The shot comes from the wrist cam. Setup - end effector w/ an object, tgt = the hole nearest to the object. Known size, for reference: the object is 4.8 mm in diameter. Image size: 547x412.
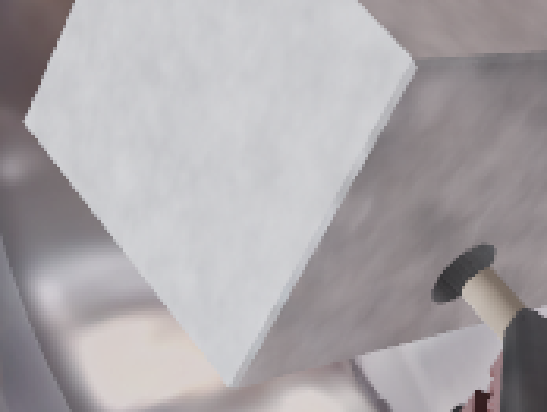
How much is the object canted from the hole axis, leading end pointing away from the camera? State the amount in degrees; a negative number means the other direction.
-0.5

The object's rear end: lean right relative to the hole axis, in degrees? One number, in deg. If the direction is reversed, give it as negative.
-0.4

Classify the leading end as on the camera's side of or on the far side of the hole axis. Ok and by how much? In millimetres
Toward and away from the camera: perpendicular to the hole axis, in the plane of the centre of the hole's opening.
Camera's side, 9 mm

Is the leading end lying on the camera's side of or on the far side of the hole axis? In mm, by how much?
Camera's side, 9 mm
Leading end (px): [477, 282]
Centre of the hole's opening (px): [463, 273]
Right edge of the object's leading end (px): [493, 269]
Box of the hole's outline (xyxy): [431, 243, 495, 303]
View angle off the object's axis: 67.5°
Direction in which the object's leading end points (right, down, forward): [-0.62, -0.66, 0.41]
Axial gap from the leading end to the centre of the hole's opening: 6 mm
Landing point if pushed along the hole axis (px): [447, 248]
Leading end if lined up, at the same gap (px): [493, 307]
